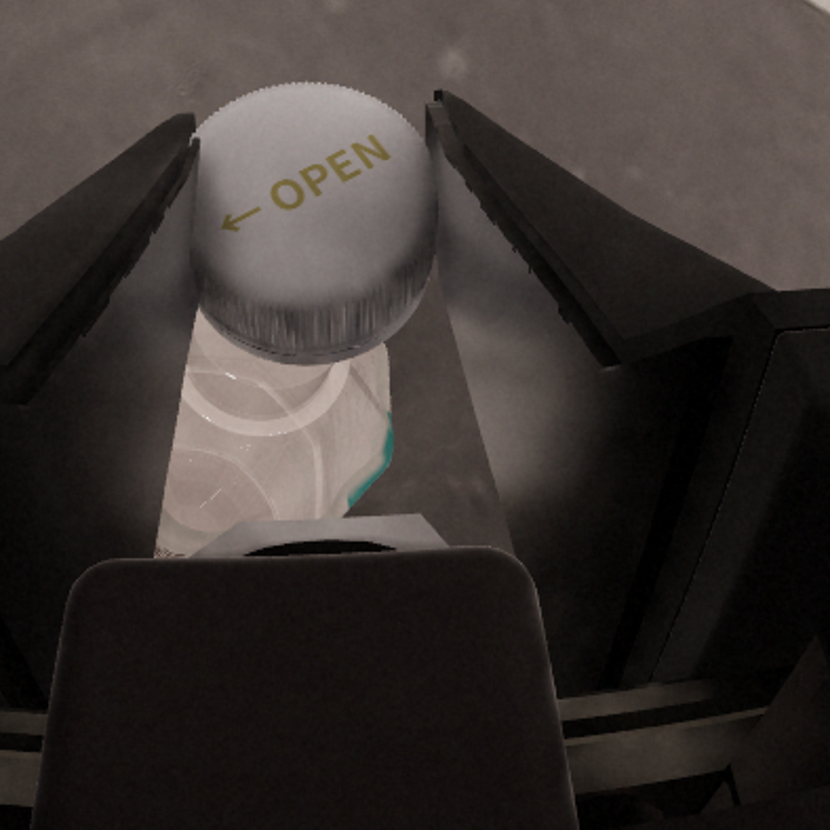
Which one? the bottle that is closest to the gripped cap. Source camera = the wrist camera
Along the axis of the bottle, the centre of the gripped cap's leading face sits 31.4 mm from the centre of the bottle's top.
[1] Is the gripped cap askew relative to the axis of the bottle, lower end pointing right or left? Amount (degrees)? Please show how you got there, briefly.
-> Lower end at (308, 252)
10 mm back along its center line: (304, 209)
If it were straight, that would be at (323, 212)
The difference has a component of 19.5 px left
At about 8.91 px/mm, that's 19.5 / 8.91 = 2.2 mm
Its back end leans asin(2.2 / 10) = 13° that way, so its lower end points right
So: right, 13°
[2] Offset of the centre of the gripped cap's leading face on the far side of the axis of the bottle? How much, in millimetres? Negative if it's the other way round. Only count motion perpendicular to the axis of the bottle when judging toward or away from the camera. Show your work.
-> Lower end at (308, 252), bottle at (270, 312)
Gap along the axis ≈ 31.4 mm
Pushed straight on, it lands at (271, 346)
Its miss has a component of 31.7 px towards the camera
Scale that way ≈ 6.06 px/mm
Offset = 31.7 / 6.06 = 5.2 mm
So: -5.2
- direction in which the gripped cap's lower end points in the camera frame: [0.02, 0.54, 0.84]
